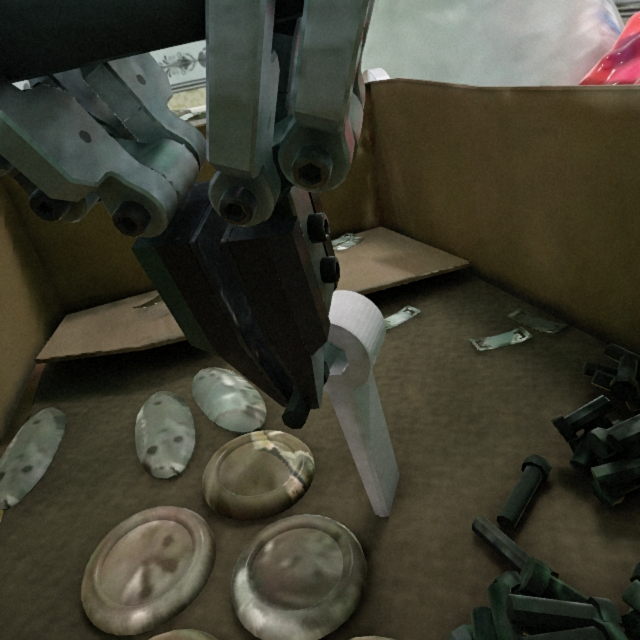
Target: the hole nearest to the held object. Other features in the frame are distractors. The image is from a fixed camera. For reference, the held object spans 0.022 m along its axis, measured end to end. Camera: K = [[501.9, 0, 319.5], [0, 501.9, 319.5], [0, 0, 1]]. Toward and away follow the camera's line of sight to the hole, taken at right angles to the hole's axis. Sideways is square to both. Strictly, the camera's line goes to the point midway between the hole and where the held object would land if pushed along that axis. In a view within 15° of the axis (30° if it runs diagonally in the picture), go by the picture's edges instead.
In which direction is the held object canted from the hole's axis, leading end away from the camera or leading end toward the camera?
away

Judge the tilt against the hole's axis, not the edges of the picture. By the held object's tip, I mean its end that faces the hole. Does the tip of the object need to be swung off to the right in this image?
Yes.

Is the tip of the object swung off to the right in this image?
No.
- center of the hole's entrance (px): (328, 359)
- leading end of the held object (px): (313, 369)
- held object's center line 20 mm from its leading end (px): (295, 416)
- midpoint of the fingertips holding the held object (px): (307, 403)
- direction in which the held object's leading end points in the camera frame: [0.22, -0.49, 0.85]

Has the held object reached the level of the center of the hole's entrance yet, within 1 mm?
no
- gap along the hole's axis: 7.0 mm
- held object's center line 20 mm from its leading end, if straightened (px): (286, 416)
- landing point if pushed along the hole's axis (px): (322, 355)
